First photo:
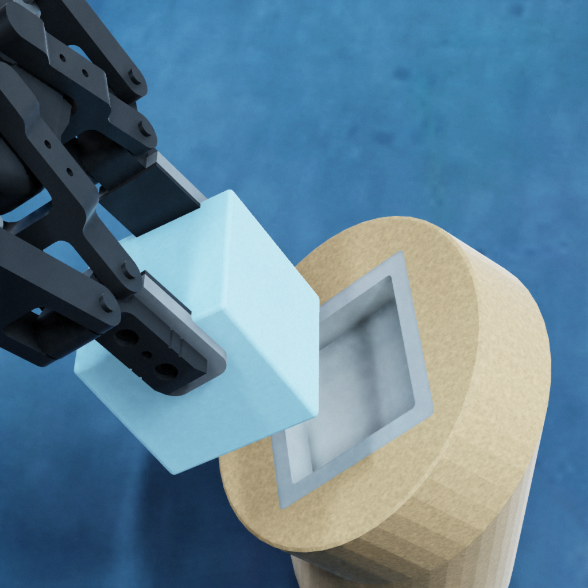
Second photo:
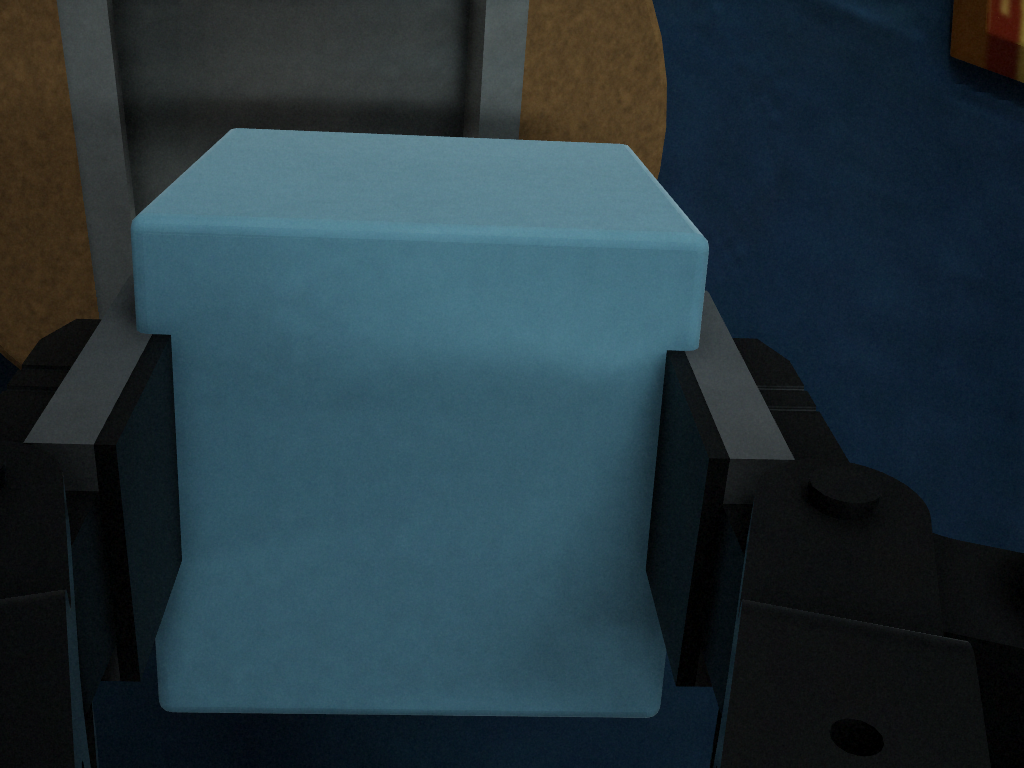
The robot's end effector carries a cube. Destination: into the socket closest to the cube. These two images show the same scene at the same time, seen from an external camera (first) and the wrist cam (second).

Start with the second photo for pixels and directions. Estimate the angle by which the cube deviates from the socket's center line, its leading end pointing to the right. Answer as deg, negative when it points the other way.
7
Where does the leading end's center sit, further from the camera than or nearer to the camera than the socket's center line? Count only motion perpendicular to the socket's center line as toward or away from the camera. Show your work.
The second photo: leading end at (426, 327), socket at (307, 160)
The first photo: leading end at (247, 386), socket at (341, 378)
Let g be the gap along the axis, d the offset away from the second photo's camera, and s the offset to the right in the second photo
s ≈ 9.5 mm
In the second photo it looks 23.9 mm out along the axis: 0.41 g + 0.91 d - 0.06 s = 23.9
In the first photo it looks 23.4 mm out along the axis: 0.77 g + 0.27 d - 0.58 s = 23.4
Solving: g = 33.4 mm, d = 11.8 mm
So: further
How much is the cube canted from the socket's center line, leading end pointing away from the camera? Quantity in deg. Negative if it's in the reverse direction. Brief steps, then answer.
Leading end at (426, 327)
30 mm back along its center line: (422, 412)
If it were straight, that would be at (473, 466)
The difference has a component of 58.6 px nearer to the camera
At about 7.23 px/mm, that's 58.6 / 7.23 = 8.1 mm
Its tail end leans asin(8.1 / 30) = 16° that way, so its leading end points further from the camera
So: 16
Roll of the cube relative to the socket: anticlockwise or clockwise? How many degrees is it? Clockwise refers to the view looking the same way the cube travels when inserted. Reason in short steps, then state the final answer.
Across its leading end, its midline runs from (232, 321) to (616, 333)
Matched to the socket, that would run from (233, 323) to (616, 331)
So it's rolled about 1° clockwise
So: 1 degree clockwise
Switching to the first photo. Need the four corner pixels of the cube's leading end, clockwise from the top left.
(182, 357), (321, 297), (320, 417), (172, 478)
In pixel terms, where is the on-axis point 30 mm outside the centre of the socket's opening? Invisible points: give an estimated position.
(273, 342)
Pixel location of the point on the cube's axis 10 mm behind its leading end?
(229, 365)
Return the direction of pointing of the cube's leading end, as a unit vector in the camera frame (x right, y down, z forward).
[0.52, 0.64, 0.57]
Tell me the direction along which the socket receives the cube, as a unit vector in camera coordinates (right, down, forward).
[0.69, 0.39, 0.60]
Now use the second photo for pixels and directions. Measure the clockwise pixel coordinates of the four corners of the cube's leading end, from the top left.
(226, 126), (632, 142), (602, 504), (238, 496)
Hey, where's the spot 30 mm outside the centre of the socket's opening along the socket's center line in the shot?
(329, 256)
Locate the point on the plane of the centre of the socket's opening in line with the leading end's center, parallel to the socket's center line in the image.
(389, 215)
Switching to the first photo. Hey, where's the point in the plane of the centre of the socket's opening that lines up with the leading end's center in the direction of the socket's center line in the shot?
(324, 425)
